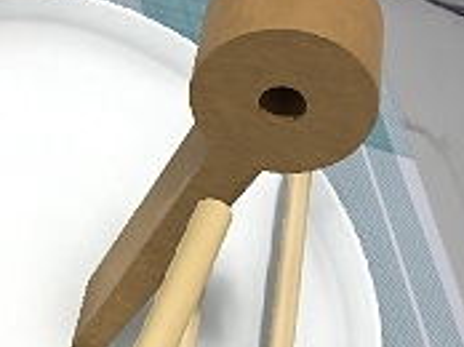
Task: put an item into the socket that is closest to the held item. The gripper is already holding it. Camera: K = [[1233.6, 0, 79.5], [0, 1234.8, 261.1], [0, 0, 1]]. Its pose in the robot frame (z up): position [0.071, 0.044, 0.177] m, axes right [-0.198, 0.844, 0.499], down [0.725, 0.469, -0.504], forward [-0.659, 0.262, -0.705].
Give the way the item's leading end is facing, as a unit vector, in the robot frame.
[-0.96, 0.07, 0.29]

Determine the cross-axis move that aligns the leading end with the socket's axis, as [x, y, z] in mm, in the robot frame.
[0.0, 7.3, 0.6]

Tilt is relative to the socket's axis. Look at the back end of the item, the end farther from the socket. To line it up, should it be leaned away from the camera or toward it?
Toward it

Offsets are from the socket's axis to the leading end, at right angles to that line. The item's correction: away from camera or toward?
Away from the camera.

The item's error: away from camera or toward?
Toward the camera.

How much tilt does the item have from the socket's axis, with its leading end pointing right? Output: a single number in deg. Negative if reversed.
12

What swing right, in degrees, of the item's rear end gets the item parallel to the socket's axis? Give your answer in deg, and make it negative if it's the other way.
12

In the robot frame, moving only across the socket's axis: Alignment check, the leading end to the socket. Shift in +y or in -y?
+y

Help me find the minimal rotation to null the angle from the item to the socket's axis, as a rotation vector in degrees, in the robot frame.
[0, -17, 4]

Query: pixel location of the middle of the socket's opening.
(282, 105)

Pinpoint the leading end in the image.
(216, 208)

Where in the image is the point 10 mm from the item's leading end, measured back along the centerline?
(189, 270)

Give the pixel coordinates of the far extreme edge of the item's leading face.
(216, 218)

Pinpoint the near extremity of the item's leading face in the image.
(217, 197)

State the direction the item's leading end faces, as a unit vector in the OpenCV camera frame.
[0.39, -0.80, 0.45]

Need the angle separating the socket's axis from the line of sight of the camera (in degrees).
40

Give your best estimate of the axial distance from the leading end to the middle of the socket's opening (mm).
26.2

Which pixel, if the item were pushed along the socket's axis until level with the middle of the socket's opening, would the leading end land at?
(239, 81)
